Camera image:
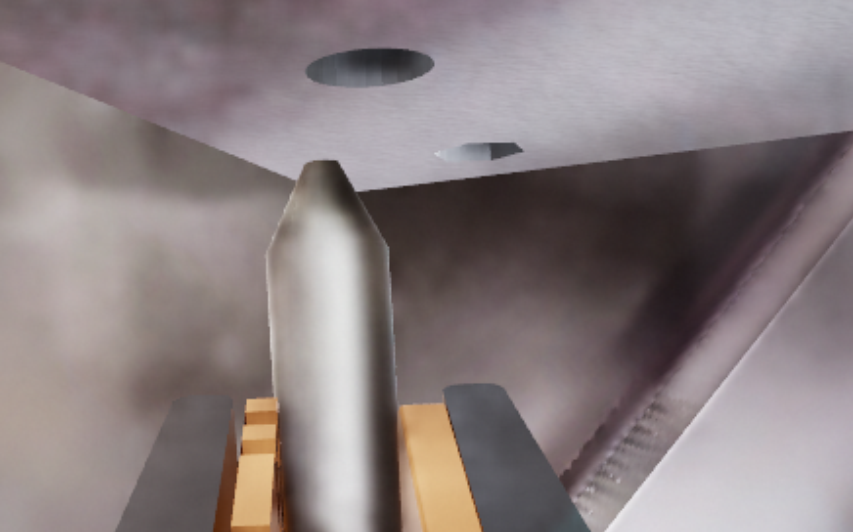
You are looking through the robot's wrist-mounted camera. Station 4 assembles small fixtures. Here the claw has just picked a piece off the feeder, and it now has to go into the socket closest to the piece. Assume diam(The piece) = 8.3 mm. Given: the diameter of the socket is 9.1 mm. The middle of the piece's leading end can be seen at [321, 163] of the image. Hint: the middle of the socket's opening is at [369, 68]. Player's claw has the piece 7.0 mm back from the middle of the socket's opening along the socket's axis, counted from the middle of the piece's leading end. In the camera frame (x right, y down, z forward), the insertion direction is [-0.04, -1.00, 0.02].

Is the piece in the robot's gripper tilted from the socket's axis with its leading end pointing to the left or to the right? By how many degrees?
Left, 0.8°

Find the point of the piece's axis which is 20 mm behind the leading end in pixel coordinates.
[338, 454]

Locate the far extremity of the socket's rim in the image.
[368, 87]

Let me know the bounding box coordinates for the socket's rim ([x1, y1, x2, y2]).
[304, 48, 434, 87]

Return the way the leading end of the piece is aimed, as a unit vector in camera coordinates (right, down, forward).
[-0.06, -1.00, 0.03]

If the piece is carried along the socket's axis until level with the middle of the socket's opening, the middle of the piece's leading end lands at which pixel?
[317, 61]

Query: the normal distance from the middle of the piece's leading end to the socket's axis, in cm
0.43 cm
